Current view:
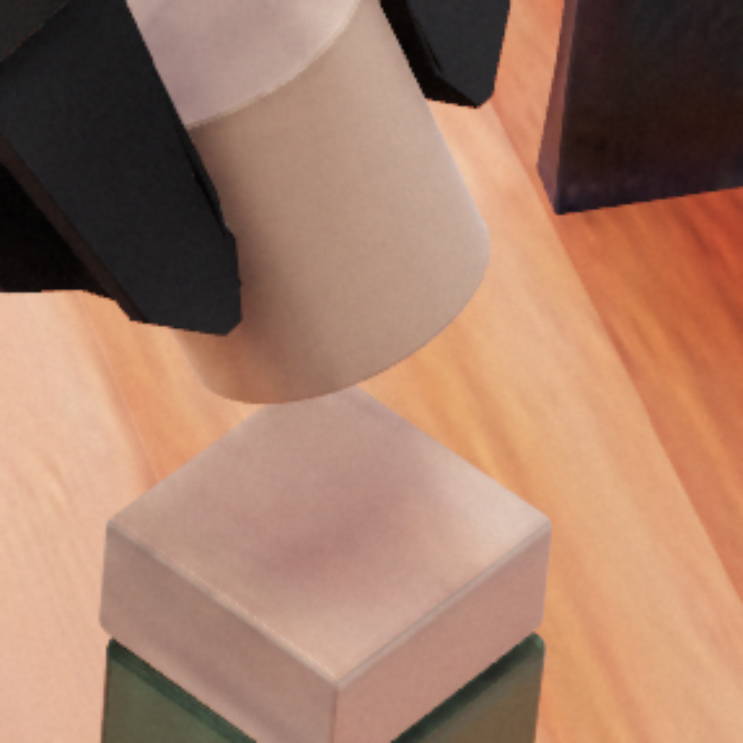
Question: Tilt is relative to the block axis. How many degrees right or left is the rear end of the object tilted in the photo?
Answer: 27° left.
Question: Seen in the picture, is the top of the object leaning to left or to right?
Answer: left
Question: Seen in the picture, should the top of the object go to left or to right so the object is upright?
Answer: right
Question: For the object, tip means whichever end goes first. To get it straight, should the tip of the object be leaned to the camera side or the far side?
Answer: Lean it 9° to the far side.
